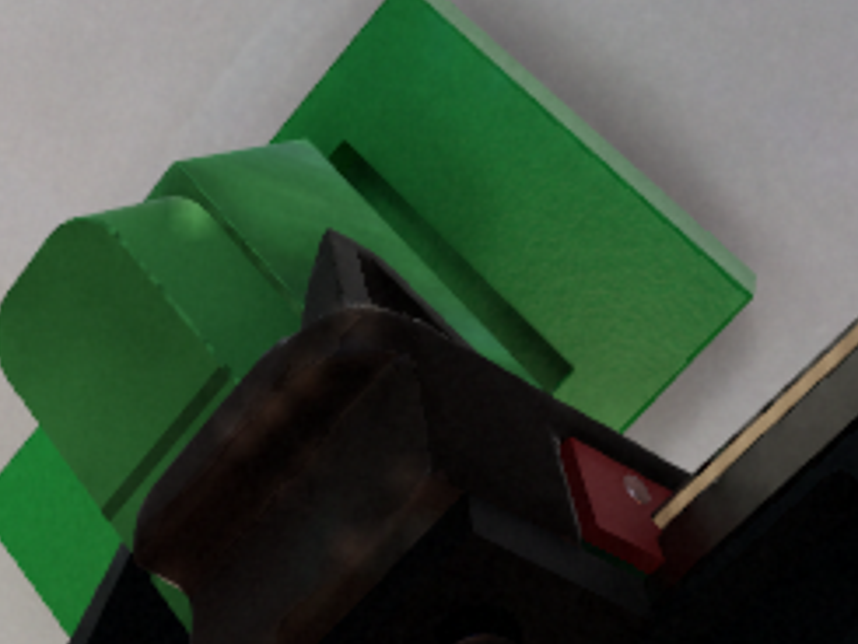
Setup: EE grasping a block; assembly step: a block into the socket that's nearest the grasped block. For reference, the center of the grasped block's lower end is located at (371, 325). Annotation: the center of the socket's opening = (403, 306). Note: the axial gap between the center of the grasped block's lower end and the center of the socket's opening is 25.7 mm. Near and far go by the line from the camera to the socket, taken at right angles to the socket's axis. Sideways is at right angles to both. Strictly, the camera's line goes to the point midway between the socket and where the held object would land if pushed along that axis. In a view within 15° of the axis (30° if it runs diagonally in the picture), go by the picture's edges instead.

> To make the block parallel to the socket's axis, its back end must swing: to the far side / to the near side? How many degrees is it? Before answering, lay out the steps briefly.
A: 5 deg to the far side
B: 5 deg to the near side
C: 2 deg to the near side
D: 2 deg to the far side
Leading end at (371, 325)
50 mm back along its center line: (198, 425)
If it were straight, that would be at (222, 407)
The difference has a component of 30.5 px to the far side
At about 6.88 px/mm, that's 30.5 / 6.88 = 4.4 mm
Its back end leans asin(4.4 / 50) = 5° that way, so its leading end points to the near side
So: B
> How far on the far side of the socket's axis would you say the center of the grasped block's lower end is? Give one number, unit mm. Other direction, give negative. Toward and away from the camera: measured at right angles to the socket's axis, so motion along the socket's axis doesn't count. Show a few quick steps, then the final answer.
Leading end at (371, 325), socket at (403, 306)
Gap along the axis ≈ 25.7 mm
Pushed straight in, it lands at (419, 297)
Its miss has a component of 18.9 px to the near side
Scale that way ≈ 4.72 px/mm
Offset = 18.9 / 4.72 = 4.0 mm
So: -4.0
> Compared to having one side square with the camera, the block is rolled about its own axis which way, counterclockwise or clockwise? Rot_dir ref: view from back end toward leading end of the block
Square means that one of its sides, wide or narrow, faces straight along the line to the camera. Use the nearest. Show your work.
Across its leading end, its midline runs from (256, 197) to (499, 468)
Square to the camera, that would run from (288, 168) to (461, 496)
So it's rolled about 16° counterclockwise
So: counterclockwise
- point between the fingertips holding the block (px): (310, 323)
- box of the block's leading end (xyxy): [210, 136, 560, 527]
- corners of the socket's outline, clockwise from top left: (344, 138), (575, 369), (466, 486), (250, 250)
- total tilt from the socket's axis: 5 deg
